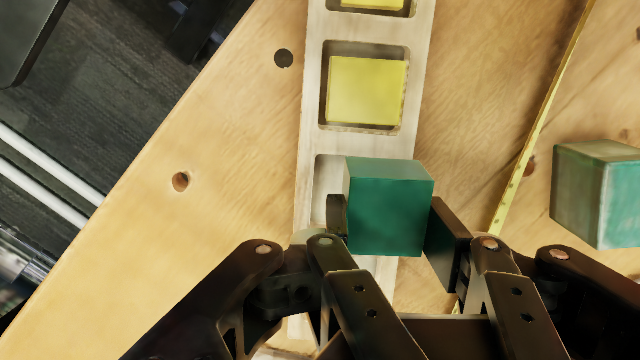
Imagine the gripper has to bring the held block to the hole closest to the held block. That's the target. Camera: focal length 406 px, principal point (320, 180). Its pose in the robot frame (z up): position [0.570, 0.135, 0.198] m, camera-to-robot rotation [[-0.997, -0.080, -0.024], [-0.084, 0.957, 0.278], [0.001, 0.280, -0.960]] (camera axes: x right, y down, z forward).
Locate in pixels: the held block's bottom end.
(377, 193)
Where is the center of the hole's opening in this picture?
(351, 196)
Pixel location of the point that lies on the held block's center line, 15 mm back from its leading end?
(383, 209)
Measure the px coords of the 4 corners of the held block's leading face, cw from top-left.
(344, 155), (419, 159), (408, 229), (338, 226)
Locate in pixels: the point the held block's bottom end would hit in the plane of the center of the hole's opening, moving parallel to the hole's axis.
(373, 184)
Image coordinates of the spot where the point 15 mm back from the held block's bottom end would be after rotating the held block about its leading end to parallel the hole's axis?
(382, 205)
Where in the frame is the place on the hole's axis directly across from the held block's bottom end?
(353, 206)
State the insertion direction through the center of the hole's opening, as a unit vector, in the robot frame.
[0.00, 0.00, -1.00]
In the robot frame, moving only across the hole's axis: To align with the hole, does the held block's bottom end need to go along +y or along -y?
+y
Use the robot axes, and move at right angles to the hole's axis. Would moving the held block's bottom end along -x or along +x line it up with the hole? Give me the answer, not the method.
+x
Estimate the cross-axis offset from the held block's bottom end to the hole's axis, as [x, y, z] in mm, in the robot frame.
[9.8, 6.9, 0.0]
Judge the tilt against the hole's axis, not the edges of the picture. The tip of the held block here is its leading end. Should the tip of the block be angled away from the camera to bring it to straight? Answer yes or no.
yes
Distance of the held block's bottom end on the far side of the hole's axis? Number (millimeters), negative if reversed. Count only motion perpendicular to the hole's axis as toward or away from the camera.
-2.4
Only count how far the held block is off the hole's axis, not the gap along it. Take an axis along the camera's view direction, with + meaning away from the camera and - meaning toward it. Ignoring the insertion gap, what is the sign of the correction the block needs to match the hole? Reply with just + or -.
+
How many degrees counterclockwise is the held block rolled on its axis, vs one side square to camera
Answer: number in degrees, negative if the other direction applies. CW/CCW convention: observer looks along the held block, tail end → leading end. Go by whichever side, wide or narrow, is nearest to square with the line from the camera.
-26
